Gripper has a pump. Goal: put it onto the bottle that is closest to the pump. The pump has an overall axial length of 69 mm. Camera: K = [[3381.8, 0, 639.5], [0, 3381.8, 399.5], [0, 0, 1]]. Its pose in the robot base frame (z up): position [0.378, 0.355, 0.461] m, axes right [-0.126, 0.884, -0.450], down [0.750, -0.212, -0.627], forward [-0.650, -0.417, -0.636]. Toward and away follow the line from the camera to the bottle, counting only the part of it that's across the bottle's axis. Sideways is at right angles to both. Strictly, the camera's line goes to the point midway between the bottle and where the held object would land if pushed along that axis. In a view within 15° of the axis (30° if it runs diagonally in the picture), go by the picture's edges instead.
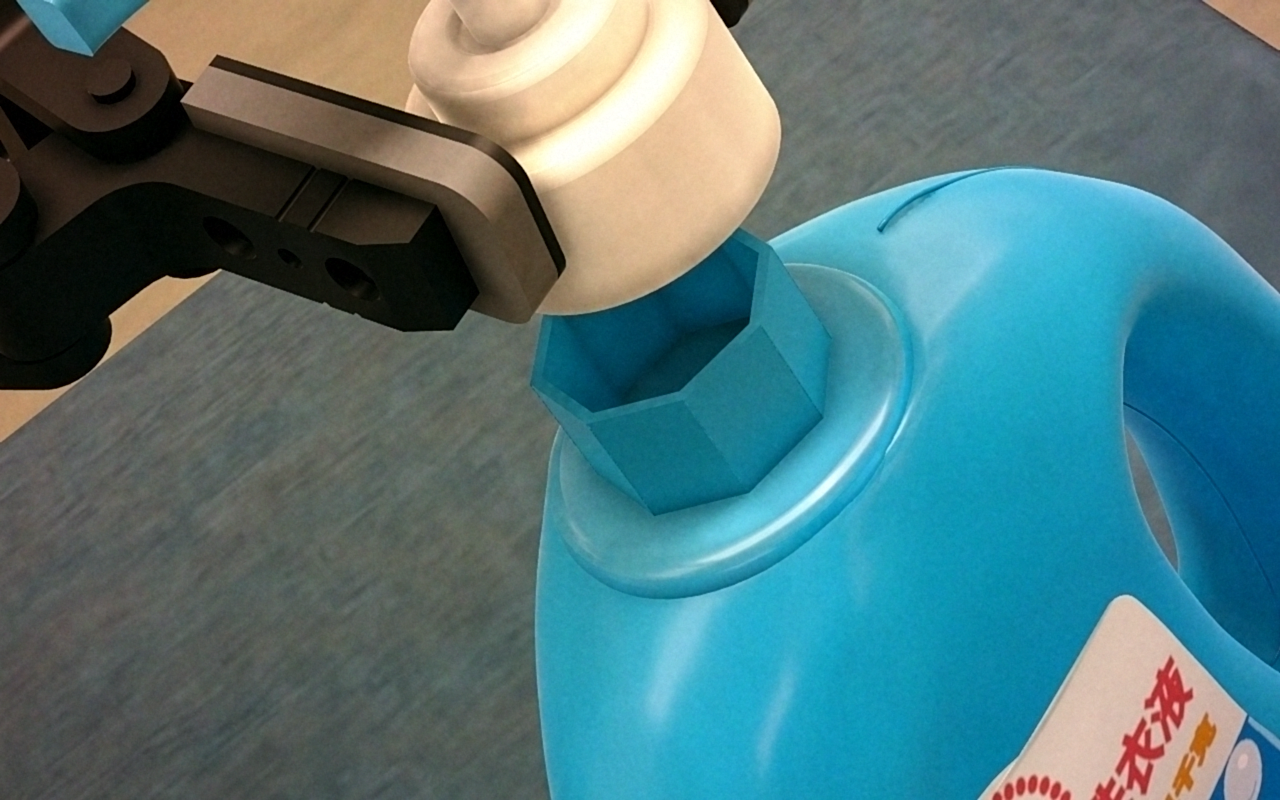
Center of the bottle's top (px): (649, 315)
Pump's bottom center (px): (628, 187)
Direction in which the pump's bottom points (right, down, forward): [0.45, 0.64, 0.63]
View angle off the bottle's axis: 52°
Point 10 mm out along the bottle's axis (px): (607, 254)
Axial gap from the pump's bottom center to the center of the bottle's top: 15 mm
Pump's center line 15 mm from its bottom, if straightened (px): (562, 90)
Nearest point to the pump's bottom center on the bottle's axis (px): (586, 224)
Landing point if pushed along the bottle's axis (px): (690, 278)
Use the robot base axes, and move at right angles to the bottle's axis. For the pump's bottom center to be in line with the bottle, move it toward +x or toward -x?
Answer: +x
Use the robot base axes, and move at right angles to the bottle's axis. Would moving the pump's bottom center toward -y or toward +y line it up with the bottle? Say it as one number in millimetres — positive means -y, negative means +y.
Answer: 4
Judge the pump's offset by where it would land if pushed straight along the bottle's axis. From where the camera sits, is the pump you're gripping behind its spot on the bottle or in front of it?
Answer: Behind
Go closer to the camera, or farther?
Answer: Closer.
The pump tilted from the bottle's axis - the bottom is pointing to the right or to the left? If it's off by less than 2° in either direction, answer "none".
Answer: none
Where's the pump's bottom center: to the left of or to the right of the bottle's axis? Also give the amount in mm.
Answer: Right, 6 mm
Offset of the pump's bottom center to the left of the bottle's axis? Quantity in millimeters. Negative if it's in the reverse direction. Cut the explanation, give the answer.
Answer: -6
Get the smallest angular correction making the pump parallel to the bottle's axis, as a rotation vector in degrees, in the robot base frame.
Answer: [0, 1, 0]
